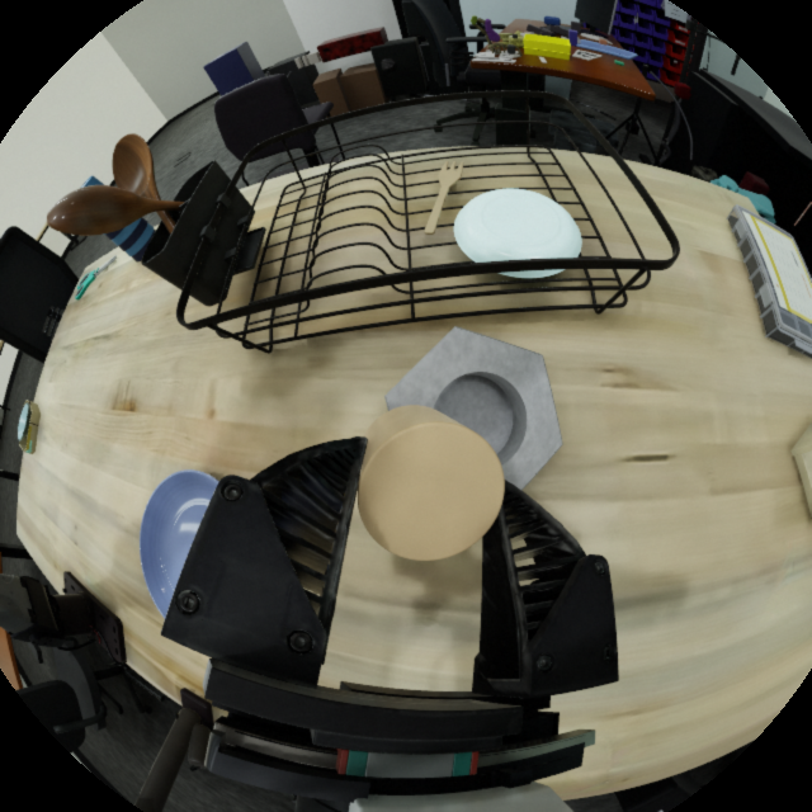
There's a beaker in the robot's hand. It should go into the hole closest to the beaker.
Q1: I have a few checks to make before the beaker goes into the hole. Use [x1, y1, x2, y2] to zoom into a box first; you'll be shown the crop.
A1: [200, 270, 620, 690]
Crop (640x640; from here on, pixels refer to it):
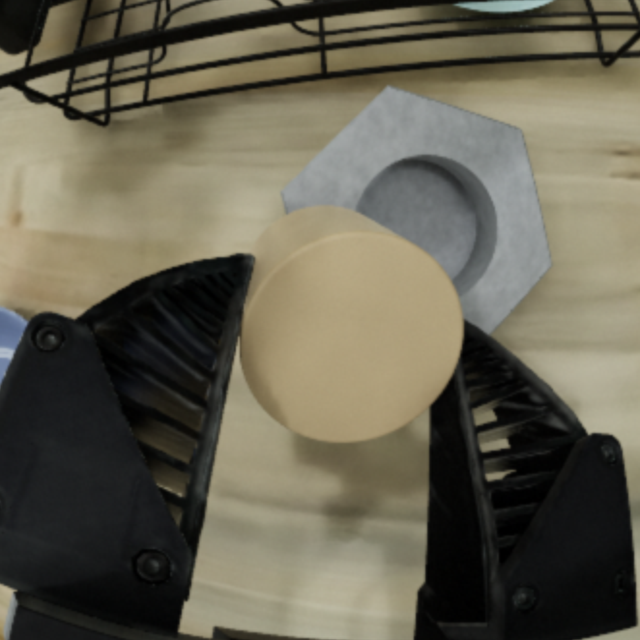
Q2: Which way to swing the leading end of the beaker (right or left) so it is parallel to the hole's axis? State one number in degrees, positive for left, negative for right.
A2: -4
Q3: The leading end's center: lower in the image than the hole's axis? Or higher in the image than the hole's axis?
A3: Lower
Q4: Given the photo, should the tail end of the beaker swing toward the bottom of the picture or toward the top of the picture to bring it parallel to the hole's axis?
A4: Up
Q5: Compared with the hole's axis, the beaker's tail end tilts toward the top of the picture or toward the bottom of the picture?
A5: Down
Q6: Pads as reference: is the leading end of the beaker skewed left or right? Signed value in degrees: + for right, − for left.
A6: -1
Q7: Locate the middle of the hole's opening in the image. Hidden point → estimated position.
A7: (427, 231)
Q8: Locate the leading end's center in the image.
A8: (322, 286)
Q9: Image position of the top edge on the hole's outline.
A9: (427, 154)
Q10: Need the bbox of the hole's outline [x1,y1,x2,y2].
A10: [352, 154, 497, 306]
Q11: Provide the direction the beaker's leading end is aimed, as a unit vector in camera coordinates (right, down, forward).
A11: [-0.13, -0.11, 0.98]
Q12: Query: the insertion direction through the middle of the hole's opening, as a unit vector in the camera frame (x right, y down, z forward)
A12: [-0.06, -0.02, 1.00]
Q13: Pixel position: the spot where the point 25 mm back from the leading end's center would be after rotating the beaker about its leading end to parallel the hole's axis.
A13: (329, 300)
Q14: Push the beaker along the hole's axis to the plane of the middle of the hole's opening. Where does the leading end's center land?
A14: (318, 278)
